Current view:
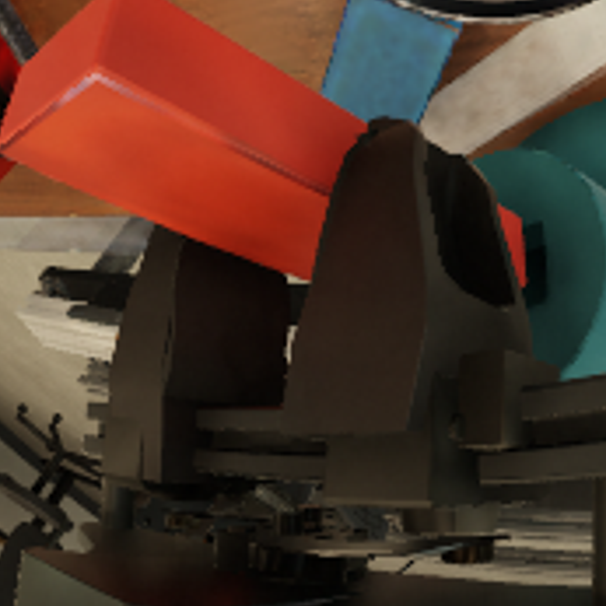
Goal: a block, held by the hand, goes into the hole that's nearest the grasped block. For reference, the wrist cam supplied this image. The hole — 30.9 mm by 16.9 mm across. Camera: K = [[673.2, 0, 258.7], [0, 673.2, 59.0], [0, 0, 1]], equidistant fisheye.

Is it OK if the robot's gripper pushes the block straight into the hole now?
Not yet. Tilt the block's rear end 5 degrees away from the camera, pivoting on its leading end. Then push it straight in.

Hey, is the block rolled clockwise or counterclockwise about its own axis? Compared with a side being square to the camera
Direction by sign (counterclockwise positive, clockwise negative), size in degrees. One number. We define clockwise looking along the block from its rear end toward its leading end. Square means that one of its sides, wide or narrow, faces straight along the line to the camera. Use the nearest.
33
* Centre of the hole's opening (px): (481, 279)
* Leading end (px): (462, 269)
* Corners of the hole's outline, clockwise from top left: (424, 258), (543, 219), (548, 301), (423, 331)
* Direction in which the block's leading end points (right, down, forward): [0.74, 0.45, 0.50]
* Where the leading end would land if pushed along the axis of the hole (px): (482, 277)
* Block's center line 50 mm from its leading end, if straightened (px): (261, 183)
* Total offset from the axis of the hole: 0 mm
